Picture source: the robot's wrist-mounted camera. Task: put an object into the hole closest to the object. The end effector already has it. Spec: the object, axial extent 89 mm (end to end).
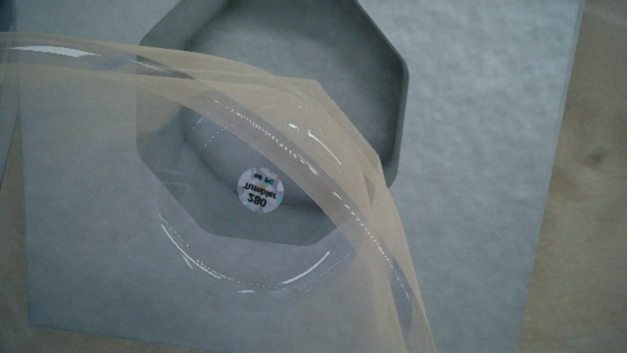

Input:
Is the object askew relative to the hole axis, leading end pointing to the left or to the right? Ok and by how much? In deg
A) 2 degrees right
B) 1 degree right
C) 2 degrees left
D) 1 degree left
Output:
A
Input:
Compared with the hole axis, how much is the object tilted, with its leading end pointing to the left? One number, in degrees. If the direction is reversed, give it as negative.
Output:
-2
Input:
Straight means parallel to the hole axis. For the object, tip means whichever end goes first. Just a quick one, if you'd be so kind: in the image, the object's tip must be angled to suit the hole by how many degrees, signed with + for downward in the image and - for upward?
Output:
+3°
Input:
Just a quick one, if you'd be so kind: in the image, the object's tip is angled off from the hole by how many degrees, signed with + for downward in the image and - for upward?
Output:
-3°
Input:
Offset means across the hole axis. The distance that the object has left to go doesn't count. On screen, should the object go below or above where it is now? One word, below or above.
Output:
above
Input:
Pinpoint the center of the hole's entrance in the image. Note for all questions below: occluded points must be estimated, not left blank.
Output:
(266, 113)
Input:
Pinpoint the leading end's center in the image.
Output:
(263, 186)
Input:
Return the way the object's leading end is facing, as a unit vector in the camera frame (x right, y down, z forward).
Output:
[0.16, -0.27, 0.95]
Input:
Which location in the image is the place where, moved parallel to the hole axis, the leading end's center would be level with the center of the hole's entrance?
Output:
(265, 184)
